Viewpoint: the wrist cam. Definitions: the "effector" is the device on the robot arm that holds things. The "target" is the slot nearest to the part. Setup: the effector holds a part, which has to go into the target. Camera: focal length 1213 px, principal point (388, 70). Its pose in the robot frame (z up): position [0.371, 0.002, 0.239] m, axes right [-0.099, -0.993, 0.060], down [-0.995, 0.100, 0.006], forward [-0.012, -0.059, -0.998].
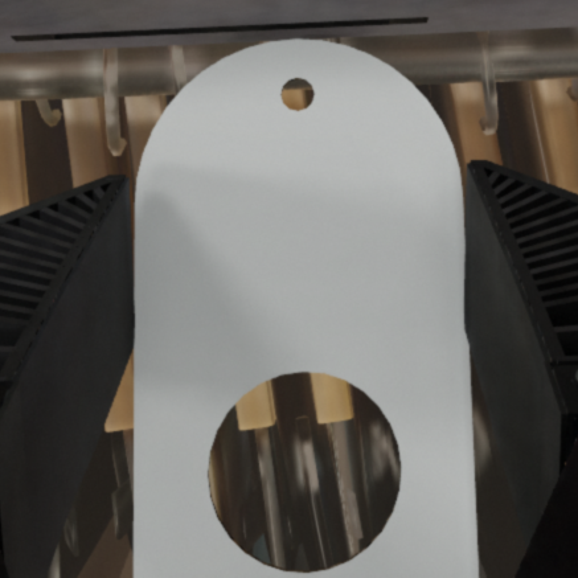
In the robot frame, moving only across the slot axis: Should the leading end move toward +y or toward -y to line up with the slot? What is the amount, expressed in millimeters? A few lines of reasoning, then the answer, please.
Move to the right ≈ -11.4 mm, along [-0.06, -1.00, -0.05]
Move away from the viewer ≈ -2.3 mm, along [-0.22, 0.06, -0.97]
y: -11.4 × -1.0 + -2.3 × 0.06 = 11.3 mm
=> 11.3 mm +y
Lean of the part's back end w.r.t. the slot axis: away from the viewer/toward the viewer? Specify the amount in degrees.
3 degrees away
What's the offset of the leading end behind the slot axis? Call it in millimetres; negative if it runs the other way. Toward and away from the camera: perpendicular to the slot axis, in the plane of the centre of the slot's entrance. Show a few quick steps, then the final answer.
Leading end at (296, 39), slot at (222, 29)
Gap along the axis ≈ 1.4 mm
Pushed straight in, it lands at (296, 30)
Its miss has a component of 3.7 px away from the viewer
Scale that way ≈ 1.59 px/mm
Offset = 3.7 / 1.59 = 2.3 mm
=> 2.3
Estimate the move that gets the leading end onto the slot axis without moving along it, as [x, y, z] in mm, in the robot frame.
[1.2, 11.3, 2.8]
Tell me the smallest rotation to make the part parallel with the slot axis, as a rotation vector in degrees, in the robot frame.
[0, 3, 1]
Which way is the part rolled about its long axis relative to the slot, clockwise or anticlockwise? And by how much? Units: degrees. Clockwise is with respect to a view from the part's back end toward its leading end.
0 degrees
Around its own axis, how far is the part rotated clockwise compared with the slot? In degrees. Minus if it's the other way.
0
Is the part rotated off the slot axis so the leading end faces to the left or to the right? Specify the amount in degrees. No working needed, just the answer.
1 degree right
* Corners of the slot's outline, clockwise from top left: (50, 34), (390, 19), (389, 24), (54, 39)
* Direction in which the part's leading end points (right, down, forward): [-0.03, -0.99, 0.17]
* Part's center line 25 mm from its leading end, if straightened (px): (303, 199)
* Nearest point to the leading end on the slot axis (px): (222, 38)
